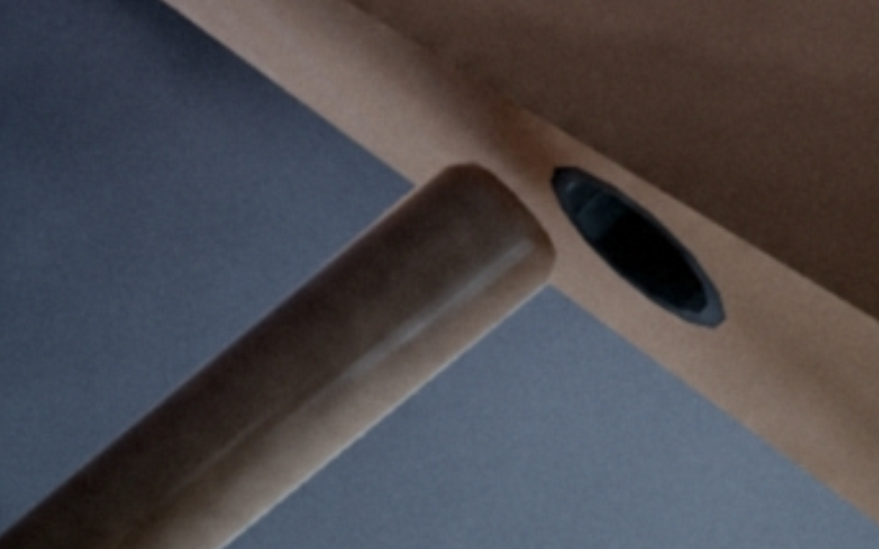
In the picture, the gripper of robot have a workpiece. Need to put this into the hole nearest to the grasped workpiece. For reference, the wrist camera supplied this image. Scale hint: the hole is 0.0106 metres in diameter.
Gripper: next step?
Swing the workpiece's tail end 3 degrees toward the bottom of the picture and 2 degrees nearer to the camera, pivoting on its leading end. Shift the workpiece 6 mm toward the bottom of the picture and 1 mm nearer to the camera. Then slide it straight in.
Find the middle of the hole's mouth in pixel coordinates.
(633,247)
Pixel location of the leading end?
(510,210)
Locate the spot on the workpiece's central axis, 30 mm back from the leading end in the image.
(136,517)
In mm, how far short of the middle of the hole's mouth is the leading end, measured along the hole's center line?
3 mm
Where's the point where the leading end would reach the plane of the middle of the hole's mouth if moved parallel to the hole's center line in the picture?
(550,175)
